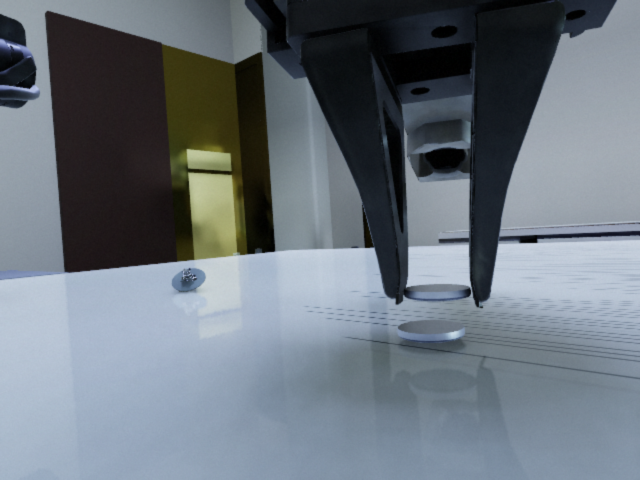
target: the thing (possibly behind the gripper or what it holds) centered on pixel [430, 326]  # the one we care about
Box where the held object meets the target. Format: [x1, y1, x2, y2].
[370, 260, 530, 420]
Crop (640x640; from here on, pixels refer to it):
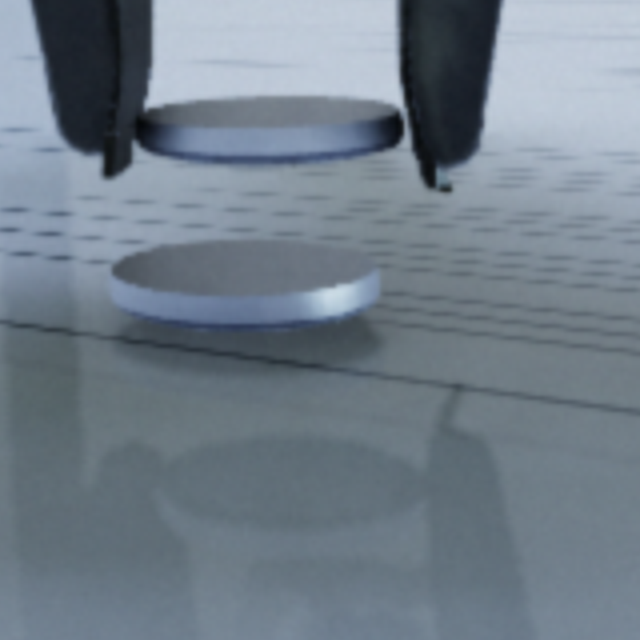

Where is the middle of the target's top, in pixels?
(241, 264)

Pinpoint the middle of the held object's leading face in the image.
(268, 151)

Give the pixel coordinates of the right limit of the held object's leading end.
(403, 149)

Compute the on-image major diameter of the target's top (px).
267 px

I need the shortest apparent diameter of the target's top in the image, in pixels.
57 px

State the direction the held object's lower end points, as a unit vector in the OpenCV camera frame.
[0.05, 1.00, 0.01]

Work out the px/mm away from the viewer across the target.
2.9

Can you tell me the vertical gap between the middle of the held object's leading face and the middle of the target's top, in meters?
0.0083 m

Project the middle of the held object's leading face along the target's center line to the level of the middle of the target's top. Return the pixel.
(275, 259)

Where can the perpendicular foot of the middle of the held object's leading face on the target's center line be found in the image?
(234, 156)

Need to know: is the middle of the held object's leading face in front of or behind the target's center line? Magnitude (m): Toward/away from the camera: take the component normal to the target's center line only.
Behind, 0.0019 m

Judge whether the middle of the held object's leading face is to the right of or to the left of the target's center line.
Right
